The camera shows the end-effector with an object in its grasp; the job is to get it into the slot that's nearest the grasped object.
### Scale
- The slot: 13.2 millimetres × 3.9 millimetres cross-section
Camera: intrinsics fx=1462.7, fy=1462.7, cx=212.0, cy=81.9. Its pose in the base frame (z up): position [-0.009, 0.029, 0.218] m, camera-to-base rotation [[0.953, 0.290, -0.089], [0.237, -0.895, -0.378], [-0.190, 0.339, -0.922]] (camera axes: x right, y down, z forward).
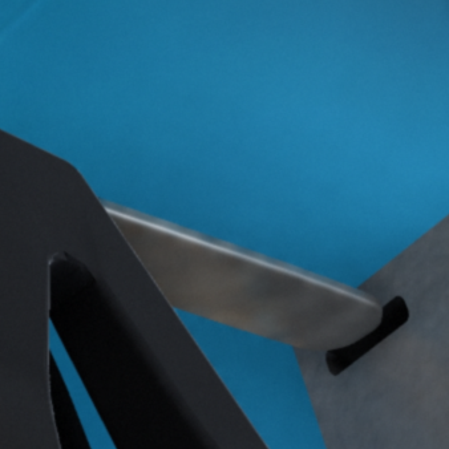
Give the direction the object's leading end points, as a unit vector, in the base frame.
[0.61, -0.40, -0.68]
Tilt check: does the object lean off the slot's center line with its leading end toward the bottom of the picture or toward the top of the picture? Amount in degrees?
4° up
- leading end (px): (364, 331)
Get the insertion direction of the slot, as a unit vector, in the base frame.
[0.72, -0.42, -0.54]
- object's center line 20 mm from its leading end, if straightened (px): (252, 277)
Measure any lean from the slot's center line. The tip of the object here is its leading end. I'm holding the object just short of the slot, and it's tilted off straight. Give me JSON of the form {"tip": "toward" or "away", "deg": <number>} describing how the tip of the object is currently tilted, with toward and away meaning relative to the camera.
{"tip": "away", "deg": 9}
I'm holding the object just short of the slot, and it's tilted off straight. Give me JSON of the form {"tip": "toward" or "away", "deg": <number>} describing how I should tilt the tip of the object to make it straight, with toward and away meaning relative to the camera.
{"tip": "toward", "deg": 9}
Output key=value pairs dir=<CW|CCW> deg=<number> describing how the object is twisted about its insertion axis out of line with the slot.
dir=CW deg=3
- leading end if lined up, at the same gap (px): (363, 334)
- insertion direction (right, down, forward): [0.69, 0.40, 0.60]
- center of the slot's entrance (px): (366, 336)
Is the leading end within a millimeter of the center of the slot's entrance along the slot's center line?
yes
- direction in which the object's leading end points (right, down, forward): [0.62, 0.31, 0.72]
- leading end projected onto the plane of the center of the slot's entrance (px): (367, 332)
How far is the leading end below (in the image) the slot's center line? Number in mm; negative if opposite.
0
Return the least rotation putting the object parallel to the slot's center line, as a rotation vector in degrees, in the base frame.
[-4, -9, 2]
